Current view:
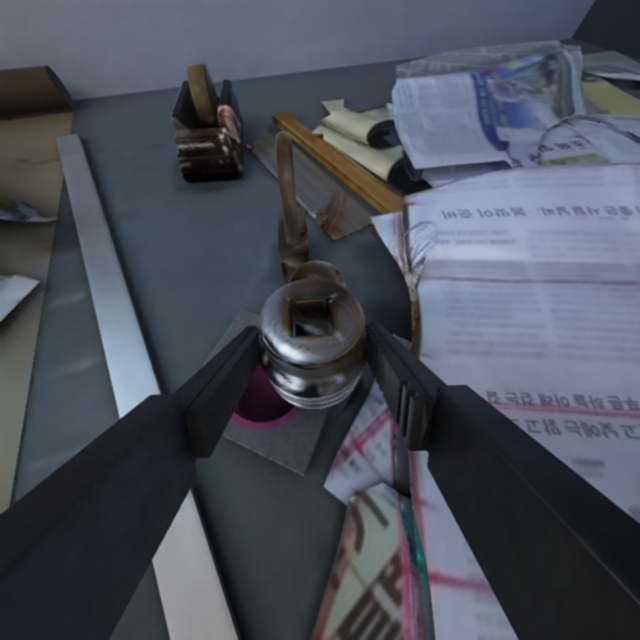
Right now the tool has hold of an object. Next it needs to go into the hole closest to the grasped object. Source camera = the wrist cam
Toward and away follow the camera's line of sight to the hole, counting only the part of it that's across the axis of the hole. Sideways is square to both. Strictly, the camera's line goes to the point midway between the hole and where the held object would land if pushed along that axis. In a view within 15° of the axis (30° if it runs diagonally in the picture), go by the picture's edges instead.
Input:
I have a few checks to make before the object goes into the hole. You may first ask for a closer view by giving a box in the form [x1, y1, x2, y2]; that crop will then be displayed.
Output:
[150, 220, 420, 490]
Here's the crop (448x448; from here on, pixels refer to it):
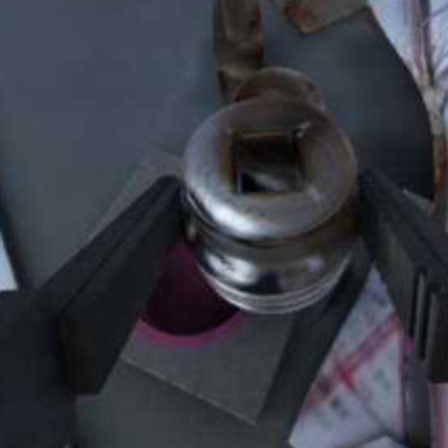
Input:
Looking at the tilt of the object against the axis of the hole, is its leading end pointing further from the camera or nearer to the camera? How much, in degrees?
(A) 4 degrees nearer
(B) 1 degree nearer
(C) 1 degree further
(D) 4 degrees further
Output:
A
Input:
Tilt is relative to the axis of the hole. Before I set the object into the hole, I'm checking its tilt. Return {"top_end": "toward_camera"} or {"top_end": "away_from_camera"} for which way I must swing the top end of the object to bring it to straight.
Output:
{"top_end": "toward_camera"}
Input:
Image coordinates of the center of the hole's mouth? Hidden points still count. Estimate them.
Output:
(191,263)
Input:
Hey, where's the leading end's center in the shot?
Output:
(272,234)
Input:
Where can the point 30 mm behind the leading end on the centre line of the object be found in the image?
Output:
(270,180)
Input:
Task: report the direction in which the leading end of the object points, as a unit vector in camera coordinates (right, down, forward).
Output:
[0.00, 0.53, 0.85]
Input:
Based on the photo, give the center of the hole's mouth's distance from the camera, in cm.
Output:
13.5 cm
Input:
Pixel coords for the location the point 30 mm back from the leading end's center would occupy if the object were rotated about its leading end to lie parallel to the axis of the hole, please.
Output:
(272,188)
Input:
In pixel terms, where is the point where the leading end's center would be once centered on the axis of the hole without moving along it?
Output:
(174,240)
